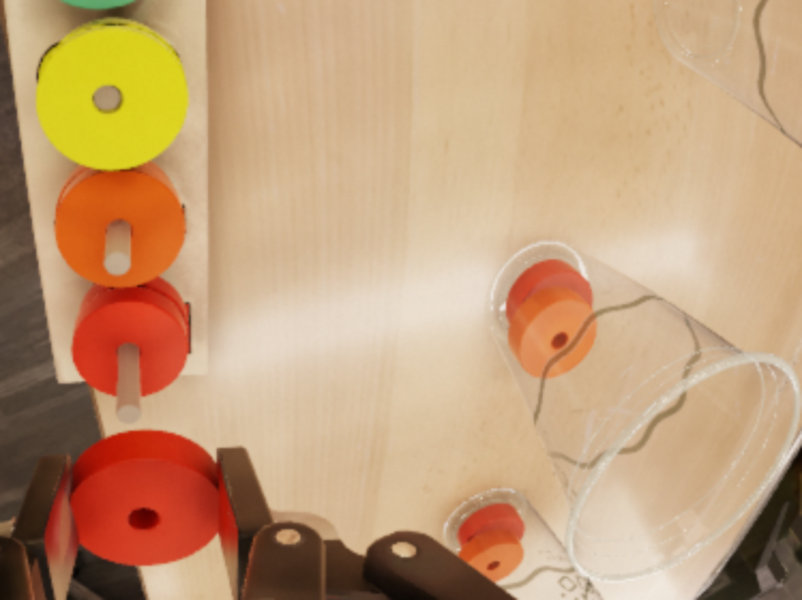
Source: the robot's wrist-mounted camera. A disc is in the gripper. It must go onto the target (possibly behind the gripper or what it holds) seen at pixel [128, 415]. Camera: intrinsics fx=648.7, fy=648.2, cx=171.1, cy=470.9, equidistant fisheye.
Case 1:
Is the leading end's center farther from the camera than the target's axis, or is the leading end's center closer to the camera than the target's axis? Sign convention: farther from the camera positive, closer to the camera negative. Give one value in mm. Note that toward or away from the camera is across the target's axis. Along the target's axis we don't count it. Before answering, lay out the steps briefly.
Leading end at (144, 486), target at (128, 415)
Gap along the axis ≈ 29.6 mm
Pushed straight on, it lands at (141, 410)
Its miss has a component of 4.4 px closer to the camera
Scale that way ≈ 2.83 px/mm
Offset = 4.4 / 2.83 = 1.6 mm
So: -1.6
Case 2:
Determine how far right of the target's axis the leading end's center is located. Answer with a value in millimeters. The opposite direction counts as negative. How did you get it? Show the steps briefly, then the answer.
Leading end at (144, 486), target at (128, 415)
Gap along the axis ≈ 29.6 mm
Pushed straight on, it lands at (141, 410)
Its miss has a component of 12.9 px right
Scale that way ≈ 3.62 px/mm
Offset = 12.9 / 3.62 = 3.6 mm
So: 3.6
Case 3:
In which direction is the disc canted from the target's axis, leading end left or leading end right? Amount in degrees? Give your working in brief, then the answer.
Leading end at (144, 486)
10 mm back along its center line: (145, 517)
If it were straight, that would be at (146, 517)
The difference has a component of 0.4 px left
At about 4.34 px/mm, that's 0.4 / 4.34 = 0.1 mm
Its rear end leans asin(0.1 / 10) = 1° that way, so its leading end points right
So: right, 1 degree
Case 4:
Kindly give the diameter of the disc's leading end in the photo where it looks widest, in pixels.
152 px
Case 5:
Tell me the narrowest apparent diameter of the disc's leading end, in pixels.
107 px
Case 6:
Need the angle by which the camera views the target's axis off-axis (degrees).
39 degrees
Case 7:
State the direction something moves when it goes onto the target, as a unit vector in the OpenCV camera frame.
[-0.06, -0.69, 0.72]
